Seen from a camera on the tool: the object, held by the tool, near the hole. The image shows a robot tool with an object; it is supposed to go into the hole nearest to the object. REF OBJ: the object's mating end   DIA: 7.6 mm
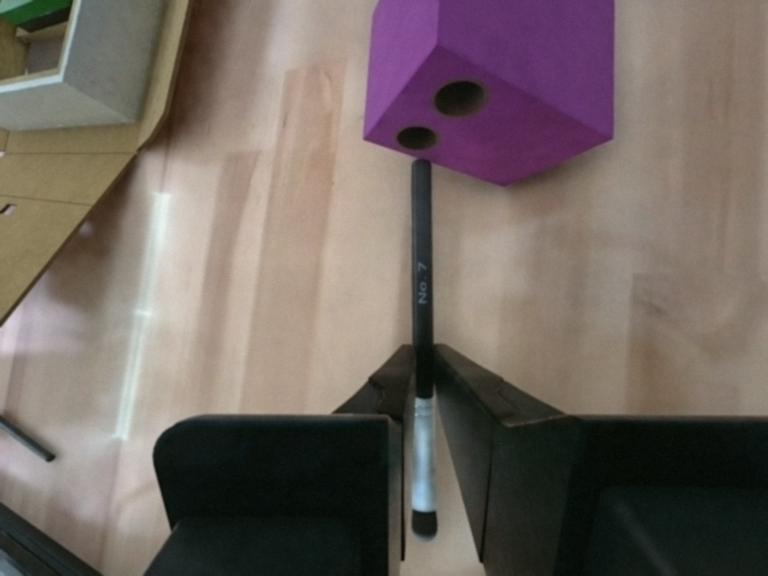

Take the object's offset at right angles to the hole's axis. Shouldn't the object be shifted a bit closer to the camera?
Yes
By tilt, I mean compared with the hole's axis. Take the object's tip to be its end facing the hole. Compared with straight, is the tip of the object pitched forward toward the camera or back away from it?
The tip is pitched forward toward the camera.
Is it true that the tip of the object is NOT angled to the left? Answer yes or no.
no
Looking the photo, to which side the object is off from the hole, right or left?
Right
